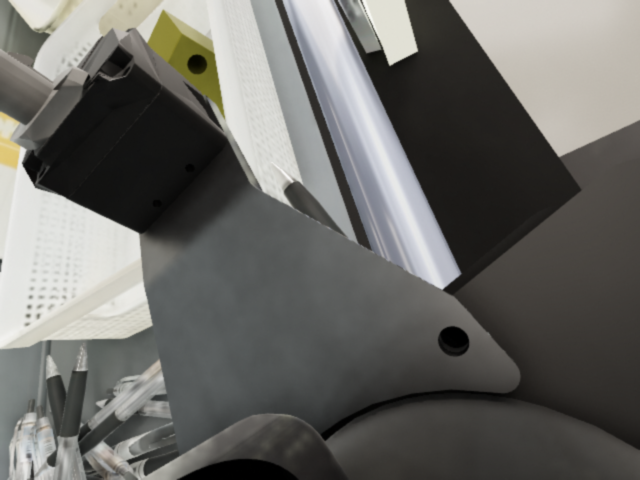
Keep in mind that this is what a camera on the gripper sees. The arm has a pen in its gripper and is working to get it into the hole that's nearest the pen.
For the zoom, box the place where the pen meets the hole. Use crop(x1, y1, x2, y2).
crop(110, 10, 370, 270)
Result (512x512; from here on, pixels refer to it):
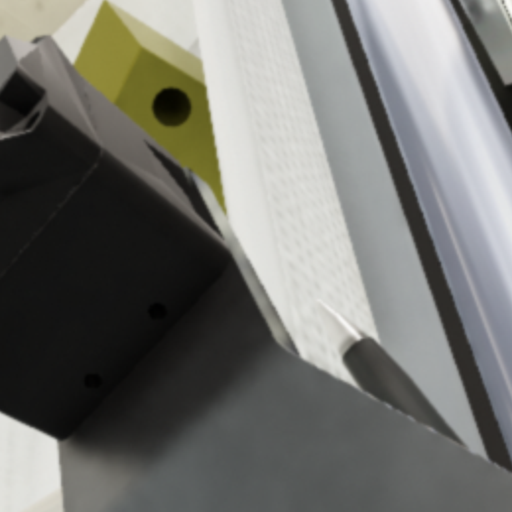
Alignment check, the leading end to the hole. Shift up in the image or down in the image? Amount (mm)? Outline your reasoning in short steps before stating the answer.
Leading end at [317, 301], hole at [172, 107]
Gap along the axis ≈ 104.5 mm
Pushed straight in, it lands at [166, 99]
Its miss has a component of 9.0 px up in the image
Scale that way ≈ 3.42 px/mm
Offset = 9.0 / 3.42 = 2.6 mm
Answer: 2.6 mm down
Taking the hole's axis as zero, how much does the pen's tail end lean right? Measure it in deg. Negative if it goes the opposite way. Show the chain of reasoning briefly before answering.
Leading end at [317, 301]
30 mm back along its center line: [396, 398]
If it were straight, that would be at [381, 388]
The difference has a component of 17.1 px right
At about 4.66 px/mm, that's 17.1 / 4.66 = 3.7 mm
Its tail end leans asin(3.7 / 30) = 7° that way, so its leading end points left
Answer: 7
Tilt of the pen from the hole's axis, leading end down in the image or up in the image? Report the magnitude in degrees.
12° up
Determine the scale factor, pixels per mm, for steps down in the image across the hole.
3.4
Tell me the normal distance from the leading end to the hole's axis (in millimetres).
2.8
